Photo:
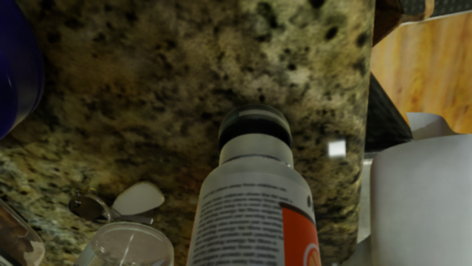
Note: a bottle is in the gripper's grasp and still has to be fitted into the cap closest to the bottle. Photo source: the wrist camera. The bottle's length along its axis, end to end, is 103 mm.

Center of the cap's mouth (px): (254, 148)
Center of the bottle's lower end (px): (256, 158)
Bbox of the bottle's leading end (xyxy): [220, 133, 292, 179]
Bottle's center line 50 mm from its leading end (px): (253, 258)
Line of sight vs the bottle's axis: 50°
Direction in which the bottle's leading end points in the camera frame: [0.07, -0.71, 0.70]
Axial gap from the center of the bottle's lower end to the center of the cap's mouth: 8 mm
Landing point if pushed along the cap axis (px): (255, 147)
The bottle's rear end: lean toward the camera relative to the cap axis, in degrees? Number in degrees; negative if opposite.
-6
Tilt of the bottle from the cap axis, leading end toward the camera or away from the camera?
Toward
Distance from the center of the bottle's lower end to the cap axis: 1 mm
